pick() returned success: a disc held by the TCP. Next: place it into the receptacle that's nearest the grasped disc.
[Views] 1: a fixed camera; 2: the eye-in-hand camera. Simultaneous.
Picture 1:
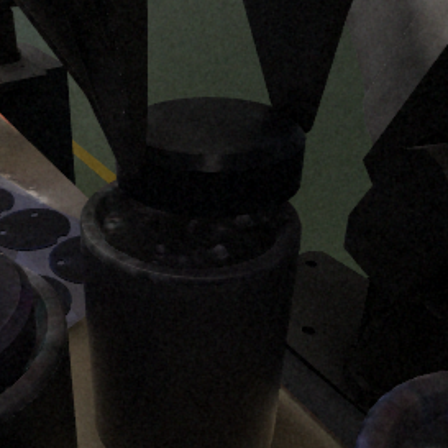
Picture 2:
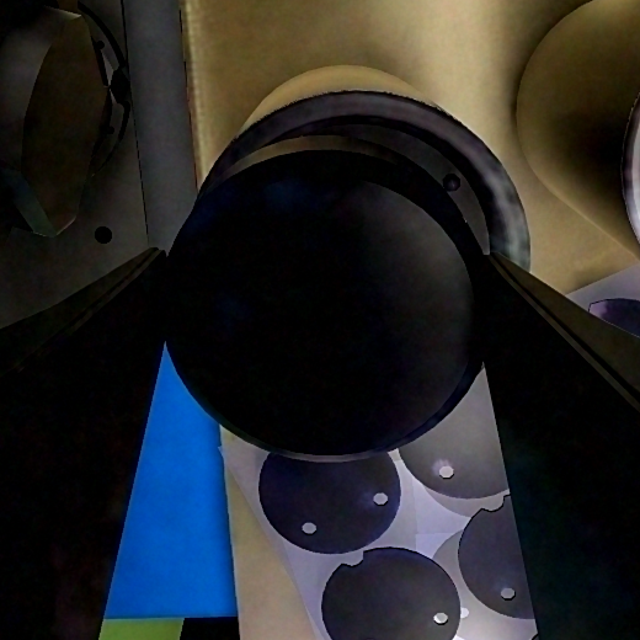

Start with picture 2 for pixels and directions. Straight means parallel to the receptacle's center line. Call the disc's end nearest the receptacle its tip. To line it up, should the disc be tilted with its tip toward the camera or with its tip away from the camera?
Tilt it 2° with its tip away from the camera.
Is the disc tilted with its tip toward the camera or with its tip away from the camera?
It's tilted 2° with its tip toward the camera.
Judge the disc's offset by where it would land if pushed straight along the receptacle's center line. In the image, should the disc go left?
No
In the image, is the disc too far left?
Yes
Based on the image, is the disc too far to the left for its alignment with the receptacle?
Yes
